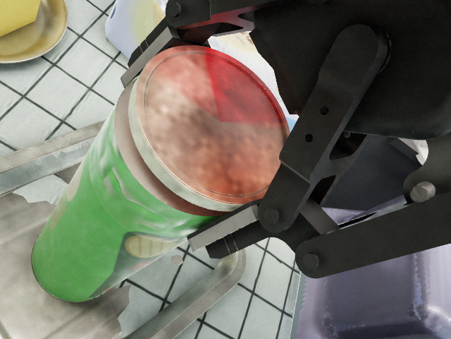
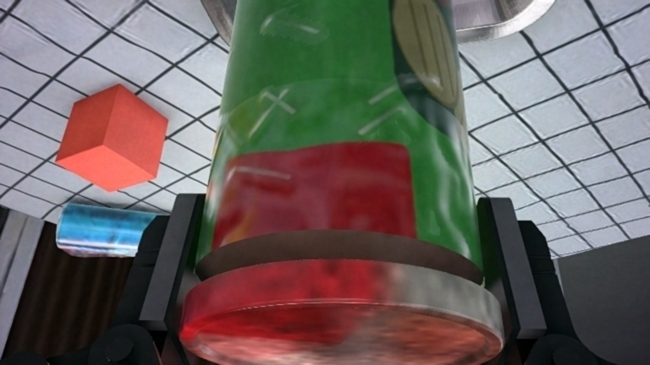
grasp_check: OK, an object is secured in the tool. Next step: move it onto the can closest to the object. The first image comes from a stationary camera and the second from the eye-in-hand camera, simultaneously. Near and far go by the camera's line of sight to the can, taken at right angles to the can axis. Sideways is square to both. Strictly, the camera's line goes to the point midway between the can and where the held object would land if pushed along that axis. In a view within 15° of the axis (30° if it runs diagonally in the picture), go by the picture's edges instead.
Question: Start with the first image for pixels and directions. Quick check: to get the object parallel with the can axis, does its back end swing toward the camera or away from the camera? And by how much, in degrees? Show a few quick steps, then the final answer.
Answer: If it were straight, the object would be seen about 43° from end-on
It's seen about 42° from end-on
Its back end leans 43 - 42 = 1° toward the camera, so its leading end points away from the camera
Answer: Away, 1°

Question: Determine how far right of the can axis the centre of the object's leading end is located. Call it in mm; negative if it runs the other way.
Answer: 2.3

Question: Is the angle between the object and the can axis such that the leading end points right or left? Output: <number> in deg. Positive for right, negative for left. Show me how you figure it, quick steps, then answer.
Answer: Leading end at [212, 128]
10 mm back along its center line: [225, 116]
If it were straight, that would be at [225, 116]
The difference has a component of 0.1 px right
At about 2.67 px/mm, that's 0.1 / 2.67 = 0.0 mm
Its back end leans asin(0.0 / 10) = 0° that way
Answer: 0

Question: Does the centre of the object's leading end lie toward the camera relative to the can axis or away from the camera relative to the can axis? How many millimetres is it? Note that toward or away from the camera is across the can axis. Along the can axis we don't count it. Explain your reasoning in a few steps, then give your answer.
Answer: The first image: leading end at [212, 128], can at [194, 138]
The second image: leading end at [340, 316], can at [338, 283]
Let g be the gap along the axis, d the offset away from the first image's camera, and s the offset to the right in the first image
s ≈ 2.3 mm
In the first image it looks 7.7 mm out along the axis: 0.64 g + 0.77 d - 0.01 s = 7.7
In the second image it looks 7.1 mm out along the axis: 0.94 g - 0.3 d - 0.15 s = 7.1
Solving: g = 8.8 mm, d = 2.7 mm
Answer: Away, 2.7 mm
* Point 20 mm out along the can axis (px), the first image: [218, 113]
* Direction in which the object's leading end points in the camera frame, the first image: [-0.51, 0.40, 0.76]
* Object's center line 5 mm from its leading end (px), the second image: [340, 338]
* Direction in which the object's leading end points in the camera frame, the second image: [0.03, -0.87, 0.50]
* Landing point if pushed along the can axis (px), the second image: [341, 278]
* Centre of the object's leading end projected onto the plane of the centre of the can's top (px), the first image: [202, 139]

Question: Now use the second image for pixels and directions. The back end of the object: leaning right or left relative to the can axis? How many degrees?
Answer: 0°

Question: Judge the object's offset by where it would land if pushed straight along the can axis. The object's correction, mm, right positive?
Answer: -0.8 mm

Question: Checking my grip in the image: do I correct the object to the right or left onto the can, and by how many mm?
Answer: Left, 0.8 mm
